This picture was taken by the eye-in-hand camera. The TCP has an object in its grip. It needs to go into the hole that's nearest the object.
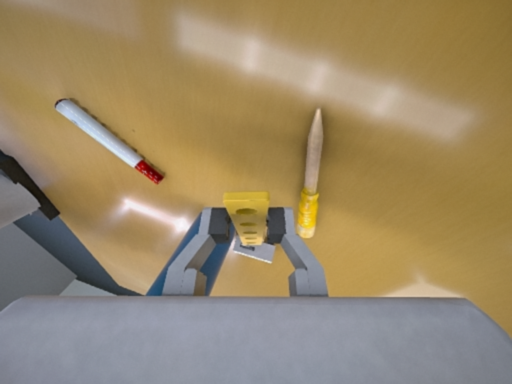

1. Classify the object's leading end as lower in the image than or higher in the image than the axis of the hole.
lower
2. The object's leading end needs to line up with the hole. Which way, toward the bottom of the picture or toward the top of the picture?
up
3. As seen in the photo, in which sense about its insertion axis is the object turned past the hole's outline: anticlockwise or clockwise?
anticlockwise
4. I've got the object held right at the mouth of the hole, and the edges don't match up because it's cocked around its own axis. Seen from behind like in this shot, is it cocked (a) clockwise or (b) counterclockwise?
b
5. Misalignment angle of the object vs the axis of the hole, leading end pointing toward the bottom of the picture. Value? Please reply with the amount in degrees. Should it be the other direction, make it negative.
-1
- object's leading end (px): x=252, y=242
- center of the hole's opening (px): x=247, y=247
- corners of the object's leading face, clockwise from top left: x=243, y=240, x=260, y=240, x=260, y=244, x=243, y=244
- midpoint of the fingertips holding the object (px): x=248, y=209
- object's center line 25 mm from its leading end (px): x=251, y=239
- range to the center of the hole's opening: 29.7 cm
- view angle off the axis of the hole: 9°
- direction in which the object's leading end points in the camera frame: [-0.01, 0.40, 0.92]
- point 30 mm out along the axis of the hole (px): x=246, y=243
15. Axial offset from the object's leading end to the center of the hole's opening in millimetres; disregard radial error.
Unclear from nearly end-on: roughly 51 to 81 mm. A look from the side would help.
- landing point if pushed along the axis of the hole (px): x=253, y=249
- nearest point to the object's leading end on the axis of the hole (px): x=244, y=239
